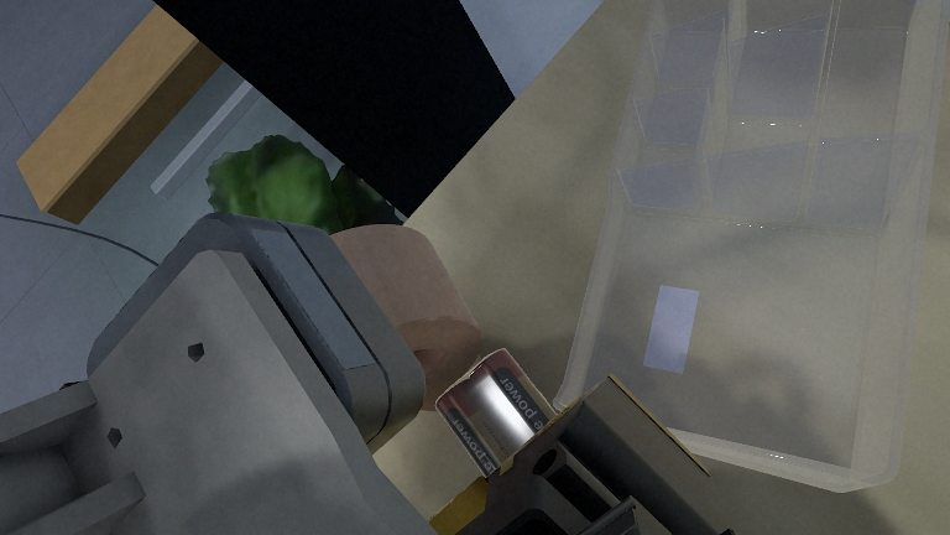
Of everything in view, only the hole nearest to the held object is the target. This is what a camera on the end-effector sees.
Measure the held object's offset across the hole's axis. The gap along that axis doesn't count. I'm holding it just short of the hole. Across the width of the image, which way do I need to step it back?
To the left.

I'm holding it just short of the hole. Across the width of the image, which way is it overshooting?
To the right.

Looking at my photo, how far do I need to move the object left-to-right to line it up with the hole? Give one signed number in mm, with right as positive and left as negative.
-21.1 mm

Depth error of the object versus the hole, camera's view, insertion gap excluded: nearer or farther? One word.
farther

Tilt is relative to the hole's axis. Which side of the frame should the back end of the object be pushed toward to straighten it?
Left

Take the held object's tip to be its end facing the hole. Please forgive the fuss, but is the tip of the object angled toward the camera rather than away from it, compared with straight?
Yes

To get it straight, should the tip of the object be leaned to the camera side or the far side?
Lean it 11° to the far side.

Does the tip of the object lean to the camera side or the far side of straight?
It leans to the camera side, by 11°.
